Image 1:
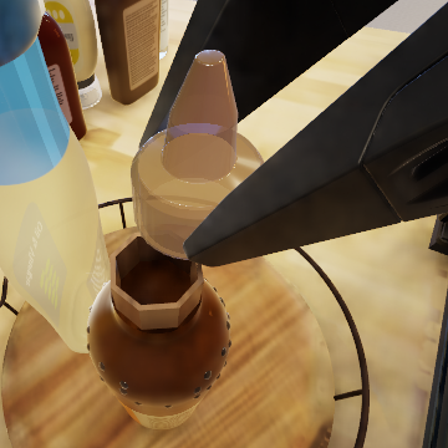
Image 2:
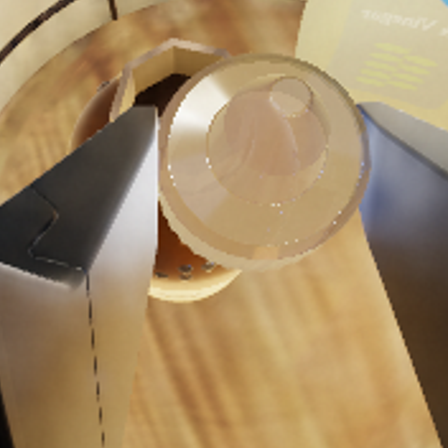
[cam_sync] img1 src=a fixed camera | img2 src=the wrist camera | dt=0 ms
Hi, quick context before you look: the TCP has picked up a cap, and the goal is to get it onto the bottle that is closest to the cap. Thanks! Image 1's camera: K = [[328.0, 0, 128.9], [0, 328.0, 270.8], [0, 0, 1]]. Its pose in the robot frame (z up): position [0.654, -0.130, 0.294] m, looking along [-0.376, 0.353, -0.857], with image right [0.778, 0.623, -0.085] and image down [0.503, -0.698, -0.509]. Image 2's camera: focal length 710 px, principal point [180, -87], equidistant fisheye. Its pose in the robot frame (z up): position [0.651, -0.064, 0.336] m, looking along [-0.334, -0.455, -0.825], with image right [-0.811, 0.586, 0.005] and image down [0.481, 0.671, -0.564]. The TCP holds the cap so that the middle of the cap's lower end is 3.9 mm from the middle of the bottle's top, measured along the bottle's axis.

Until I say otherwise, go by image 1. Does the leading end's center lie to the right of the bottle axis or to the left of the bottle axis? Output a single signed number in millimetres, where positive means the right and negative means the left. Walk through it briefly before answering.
Leading end at [191, 213], bottle at [155, 267]
Gap along the axis ≈ 3.9 mm
Pushed straight on, it lands at [190, 222]
Its miss has a component of 32.4 px to the right
Scale that way ≈ 3.79 px/mm
Offset = 32.4 / 3.79 = 8.5 mm
Final answer: 8.5
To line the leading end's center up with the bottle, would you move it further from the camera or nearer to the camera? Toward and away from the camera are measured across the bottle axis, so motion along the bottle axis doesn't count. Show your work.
Image 1: leading end at [191, 213], bottle at [155, 267]
Image 2: leading end at [253, 176], bottle at [183, 105]
Let g be the gap along the axis, d the offset away from image 1's camera, and s the offset to the right in image 1
s ≈ 8.5 mm
In image 1 it looks 14.1 mm out along the axis: 0.52 g + 0.85 d - 0.08 s = 14.1
In image 2 it looks 11.1 mm across the axis (right is positive): 0.94 d - 0.35 s = 11.1
Solving: g = 3.9 mm, d = 15.0 mm
Final answer: nearer
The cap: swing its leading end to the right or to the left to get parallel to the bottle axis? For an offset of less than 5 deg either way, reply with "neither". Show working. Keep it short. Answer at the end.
Leading end at [191, 213]
30 mm back along its center line: [204, 106]
If it were straight, that would be at [203, 107]
The difference has a component of 0.4 px to the right
At about 5.45 px/mm, that's 0.4 / 5.45 = 0.1 mm
Its rear end leans asin(0.1 / 30) = 0° that way
Final answer: neither
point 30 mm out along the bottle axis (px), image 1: [152, 179]
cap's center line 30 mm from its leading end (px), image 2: [279, 120]
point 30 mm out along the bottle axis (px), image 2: [185, 30]
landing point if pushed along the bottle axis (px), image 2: [250, 182]
